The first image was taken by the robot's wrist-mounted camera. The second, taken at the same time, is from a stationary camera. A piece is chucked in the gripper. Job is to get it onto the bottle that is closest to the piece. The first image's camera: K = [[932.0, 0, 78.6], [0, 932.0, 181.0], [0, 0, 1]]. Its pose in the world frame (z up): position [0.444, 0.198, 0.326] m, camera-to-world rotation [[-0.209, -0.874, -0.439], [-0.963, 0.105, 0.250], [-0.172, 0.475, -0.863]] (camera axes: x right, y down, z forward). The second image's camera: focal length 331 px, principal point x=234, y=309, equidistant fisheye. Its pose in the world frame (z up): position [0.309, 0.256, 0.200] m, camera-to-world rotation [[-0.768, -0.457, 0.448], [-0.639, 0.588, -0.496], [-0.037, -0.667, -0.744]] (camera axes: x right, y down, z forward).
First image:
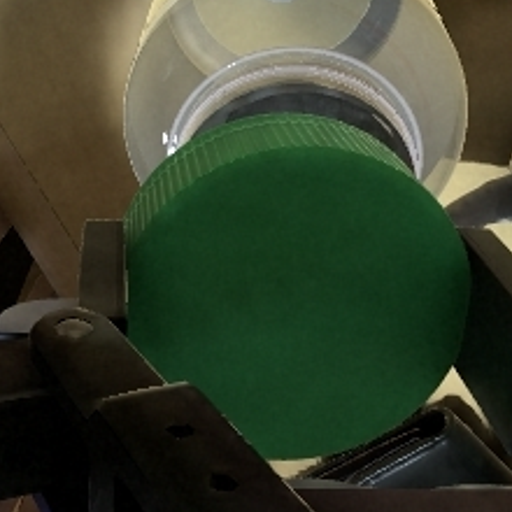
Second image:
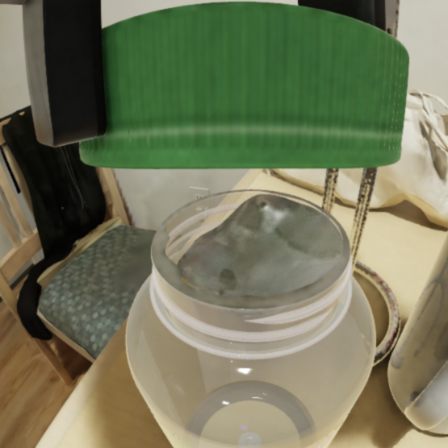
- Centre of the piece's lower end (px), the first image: x=274, y=266
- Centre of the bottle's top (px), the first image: x=292, y=192
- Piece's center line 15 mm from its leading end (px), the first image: x=289, y=304
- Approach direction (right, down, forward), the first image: [0.17, -0.47, 0.86]
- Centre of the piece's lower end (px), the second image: x=240, y=139
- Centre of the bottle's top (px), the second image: x=250, y=234
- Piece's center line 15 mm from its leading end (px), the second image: x=239, y=63
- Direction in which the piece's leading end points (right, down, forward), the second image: [0.01, 0.81, 0.59]
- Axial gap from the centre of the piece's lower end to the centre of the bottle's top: 0.026 m
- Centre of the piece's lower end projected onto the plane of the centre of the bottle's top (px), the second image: x=243, y=244
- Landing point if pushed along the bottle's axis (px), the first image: x=273, y=198
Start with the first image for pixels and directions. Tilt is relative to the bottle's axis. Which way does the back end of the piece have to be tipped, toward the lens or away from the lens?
Away from the lens
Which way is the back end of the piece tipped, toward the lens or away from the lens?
Toward the lens
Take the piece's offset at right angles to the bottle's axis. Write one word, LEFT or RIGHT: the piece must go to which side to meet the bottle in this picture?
RIGHT
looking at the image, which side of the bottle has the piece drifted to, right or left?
left
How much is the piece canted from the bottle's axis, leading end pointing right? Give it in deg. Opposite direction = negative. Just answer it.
-10
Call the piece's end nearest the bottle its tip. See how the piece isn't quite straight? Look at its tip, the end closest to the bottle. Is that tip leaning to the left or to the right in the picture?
Left
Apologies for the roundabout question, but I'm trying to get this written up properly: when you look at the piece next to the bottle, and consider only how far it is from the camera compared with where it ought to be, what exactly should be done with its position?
Move it closer to the camera
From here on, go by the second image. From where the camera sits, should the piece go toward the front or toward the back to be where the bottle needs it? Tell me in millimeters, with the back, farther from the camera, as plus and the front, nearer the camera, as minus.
+4 mm
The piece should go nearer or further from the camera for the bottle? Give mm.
Further, 4 mm.
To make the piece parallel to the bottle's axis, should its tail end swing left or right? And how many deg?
Left, 1°
